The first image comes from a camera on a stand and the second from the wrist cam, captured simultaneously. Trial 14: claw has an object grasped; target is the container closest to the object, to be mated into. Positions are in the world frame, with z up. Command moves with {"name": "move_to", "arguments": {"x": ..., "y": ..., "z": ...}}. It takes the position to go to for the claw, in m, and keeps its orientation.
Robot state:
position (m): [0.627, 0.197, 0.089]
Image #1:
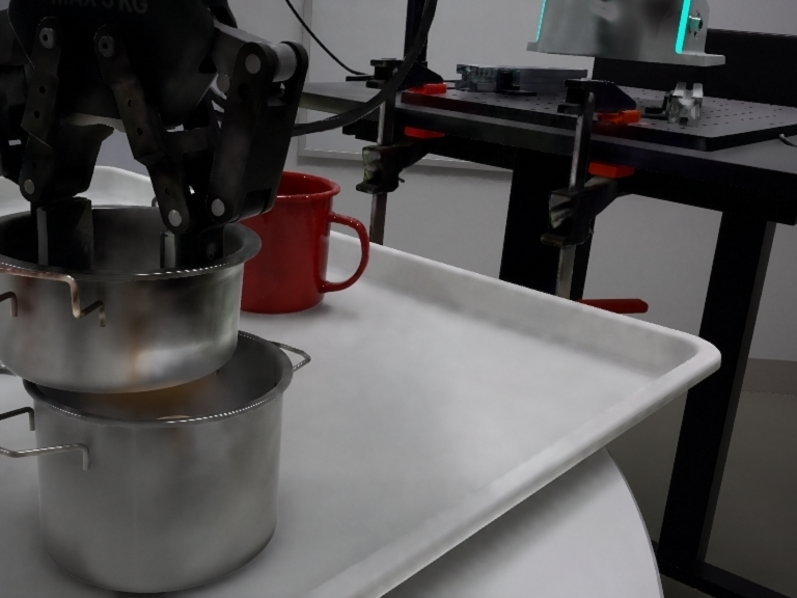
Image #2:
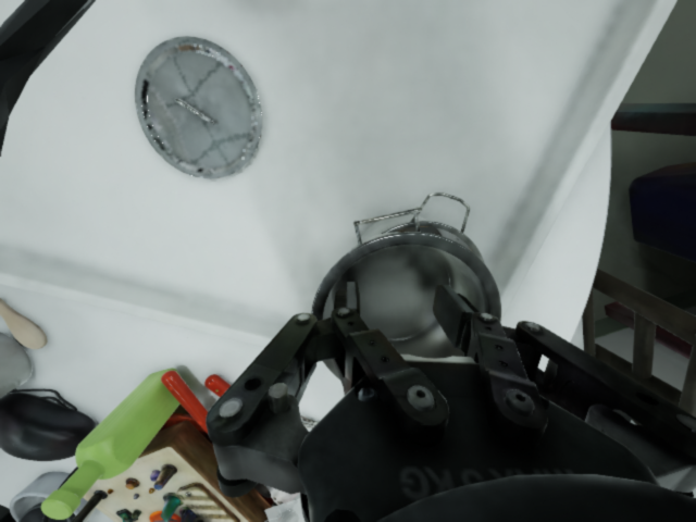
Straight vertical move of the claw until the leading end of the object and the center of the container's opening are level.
{"name": "move_to", "arguments": {"x": 0.627, "y": 0.197, "z": 0.087}}
